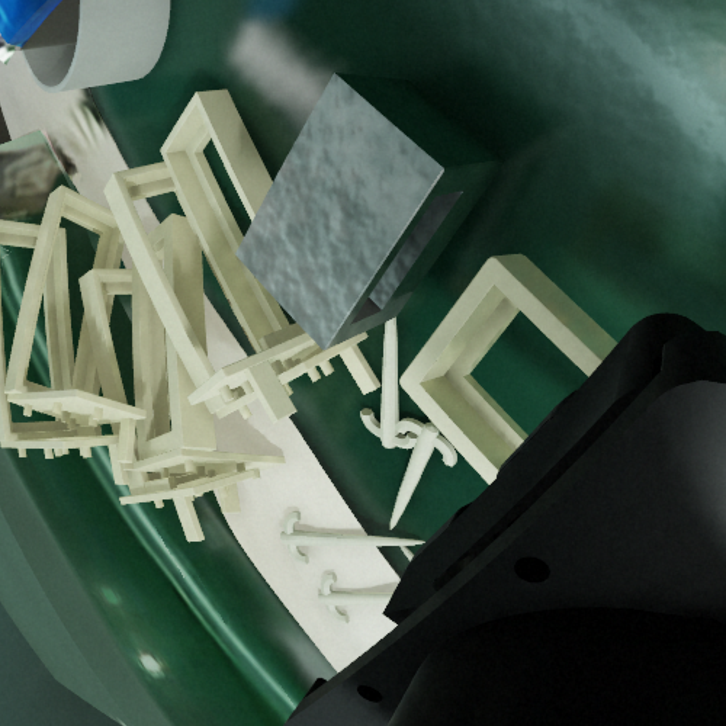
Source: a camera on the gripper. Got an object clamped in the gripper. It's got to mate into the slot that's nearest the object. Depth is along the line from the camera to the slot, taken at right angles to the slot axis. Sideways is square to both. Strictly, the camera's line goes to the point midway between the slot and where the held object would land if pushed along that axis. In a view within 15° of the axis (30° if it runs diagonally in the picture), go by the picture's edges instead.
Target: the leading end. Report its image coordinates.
(457,318)

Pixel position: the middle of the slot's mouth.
(405,259)

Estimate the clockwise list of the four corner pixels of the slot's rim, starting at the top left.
(435,196), (463,190), (381,311), (350,324)

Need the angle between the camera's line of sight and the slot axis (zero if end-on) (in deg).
73°

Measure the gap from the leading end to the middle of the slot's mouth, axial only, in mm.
27 mm

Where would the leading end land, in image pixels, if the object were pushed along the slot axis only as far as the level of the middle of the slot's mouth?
(393,259)

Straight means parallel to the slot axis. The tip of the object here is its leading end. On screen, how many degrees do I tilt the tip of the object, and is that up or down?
4°, down

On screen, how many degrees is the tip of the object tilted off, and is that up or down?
4°, up

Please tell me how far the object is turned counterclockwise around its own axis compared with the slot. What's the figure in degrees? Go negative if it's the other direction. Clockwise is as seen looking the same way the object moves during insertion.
-1

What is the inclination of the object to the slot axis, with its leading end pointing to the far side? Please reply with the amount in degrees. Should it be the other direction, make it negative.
10

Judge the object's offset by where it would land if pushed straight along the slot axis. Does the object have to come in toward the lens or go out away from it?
out

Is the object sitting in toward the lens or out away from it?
in

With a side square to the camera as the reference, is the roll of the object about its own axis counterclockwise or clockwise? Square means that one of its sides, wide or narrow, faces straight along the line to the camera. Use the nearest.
counterclockwise

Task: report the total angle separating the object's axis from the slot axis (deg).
11°
